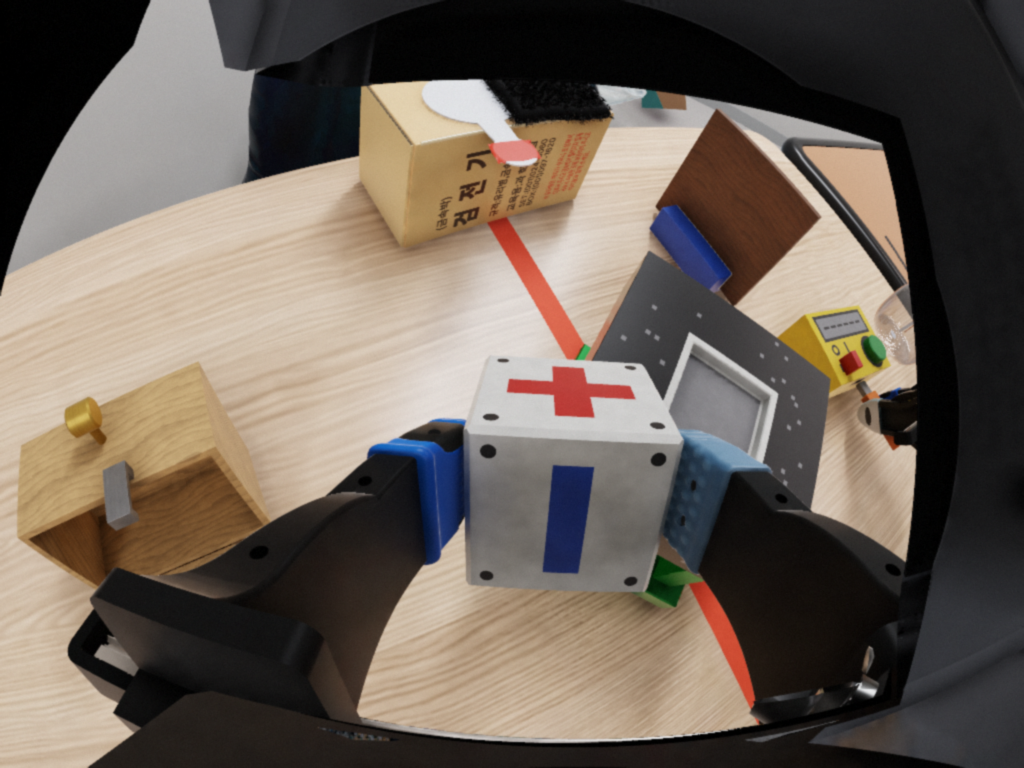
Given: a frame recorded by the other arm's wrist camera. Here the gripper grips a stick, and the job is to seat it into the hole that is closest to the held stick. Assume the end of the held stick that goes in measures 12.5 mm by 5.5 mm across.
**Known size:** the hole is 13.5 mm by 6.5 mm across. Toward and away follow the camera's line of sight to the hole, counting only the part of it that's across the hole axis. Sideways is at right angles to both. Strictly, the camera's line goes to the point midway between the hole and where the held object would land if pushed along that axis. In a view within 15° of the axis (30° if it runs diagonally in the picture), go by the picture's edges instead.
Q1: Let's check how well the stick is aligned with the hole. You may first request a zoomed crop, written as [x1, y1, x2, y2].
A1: [820, 340, 920, 440]
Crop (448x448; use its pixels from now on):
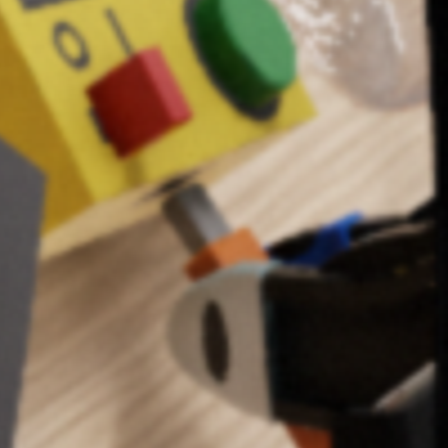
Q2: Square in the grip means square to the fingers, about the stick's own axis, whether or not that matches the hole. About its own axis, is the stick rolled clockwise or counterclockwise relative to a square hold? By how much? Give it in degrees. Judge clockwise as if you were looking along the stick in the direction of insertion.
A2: Can't tell exactly from this view: somewhere between 30° clockwise and 8° counterclockwise. I'd look again from closer, or from another side.
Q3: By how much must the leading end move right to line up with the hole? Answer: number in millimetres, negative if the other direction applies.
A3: -0.7
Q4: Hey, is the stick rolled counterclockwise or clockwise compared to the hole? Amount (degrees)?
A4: Hard to tell from this view: somewhere between 21° clockwise and 17° counterclockwise. I'd look again from closer, or from another side.
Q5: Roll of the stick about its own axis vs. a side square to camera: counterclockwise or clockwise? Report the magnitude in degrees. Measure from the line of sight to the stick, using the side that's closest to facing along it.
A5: Hard to tell from this view: probably between 2° counterclockwise and 40° counterclockwise. I'd look again from closer, or from another side.
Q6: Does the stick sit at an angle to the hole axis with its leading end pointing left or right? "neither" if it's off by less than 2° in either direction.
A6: left
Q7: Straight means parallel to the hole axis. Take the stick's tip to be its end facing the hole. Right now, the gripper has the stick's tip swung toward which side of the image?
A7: Left
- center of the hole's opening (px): (171, 185)
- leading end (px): (177, 192)
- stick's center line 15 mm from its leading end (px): (216, 249)
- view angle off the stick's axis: 82°
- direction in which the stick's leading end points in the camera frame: [-0.36, -0.79, 0.49]
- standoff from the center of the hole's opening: 1.4 mm
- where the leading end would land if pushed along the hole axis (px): (175, 186)
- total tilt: 10°
